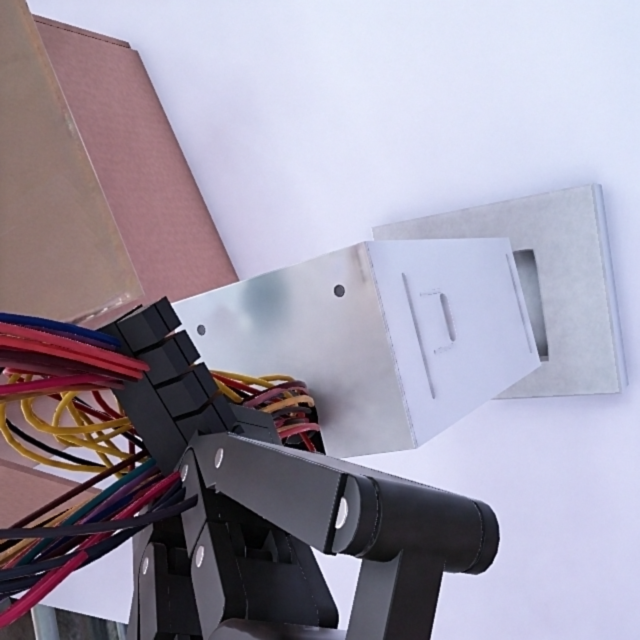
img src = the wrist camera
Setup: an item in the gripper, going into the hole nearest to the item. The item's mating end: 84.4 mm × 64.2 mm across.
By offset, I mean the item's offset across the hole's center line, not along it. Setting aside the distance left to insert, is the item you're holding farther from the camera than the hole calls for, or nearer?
Nearer
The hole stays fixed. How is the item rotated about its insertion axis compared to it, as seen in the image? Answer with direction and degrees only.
counterclockwise 6 degrees
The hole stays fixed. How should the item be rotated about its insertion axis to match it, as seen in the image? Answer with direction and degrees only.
clockwise 6 degrees
